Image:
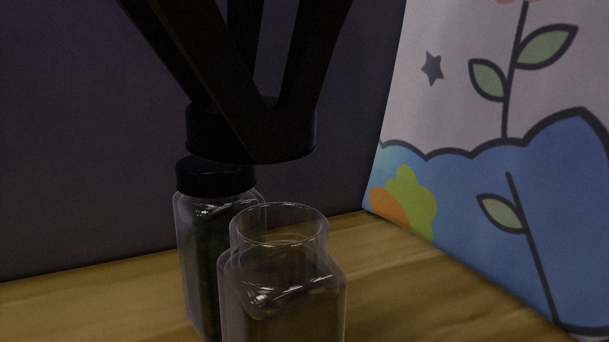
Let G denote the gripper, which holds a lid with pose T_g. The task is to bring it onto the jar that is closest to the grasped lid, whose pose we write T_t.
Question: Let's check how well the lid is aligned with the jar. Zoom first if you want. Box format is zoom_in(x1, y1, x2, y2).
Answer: zoom_in(140, 50, 380, 290)
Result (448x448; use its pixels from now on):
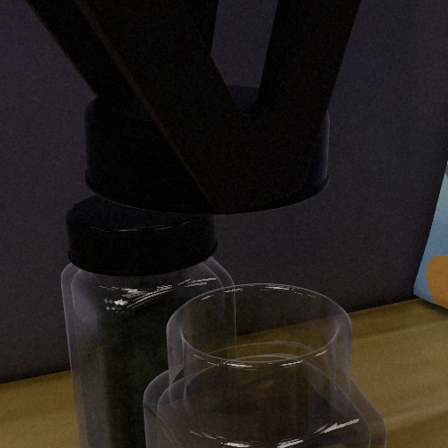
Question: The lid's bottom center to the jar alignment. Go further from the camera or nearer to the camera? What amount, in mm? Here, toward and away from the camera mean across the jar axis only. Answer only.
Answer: 4 mm further
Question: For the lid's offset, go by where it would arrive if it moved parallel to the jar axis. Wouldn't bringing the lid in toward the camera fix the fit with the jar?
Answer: No
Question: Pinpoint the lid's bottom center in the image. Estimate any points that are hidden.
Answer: (209, 176)
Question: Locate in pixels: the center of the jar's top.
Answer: (259, 319)
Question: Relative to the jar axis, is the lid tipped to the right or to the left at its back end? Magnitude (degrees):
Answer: 2° right
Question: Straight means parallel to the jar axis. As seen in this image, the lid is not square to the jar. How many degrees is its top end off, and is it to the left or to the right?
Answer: 2 degrees, to the right
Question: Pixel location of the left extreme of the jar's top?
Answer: (165, 322)
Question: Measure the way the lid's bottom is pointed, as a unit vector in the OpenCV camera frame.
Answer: [-0.04, 0.94, 0.34]
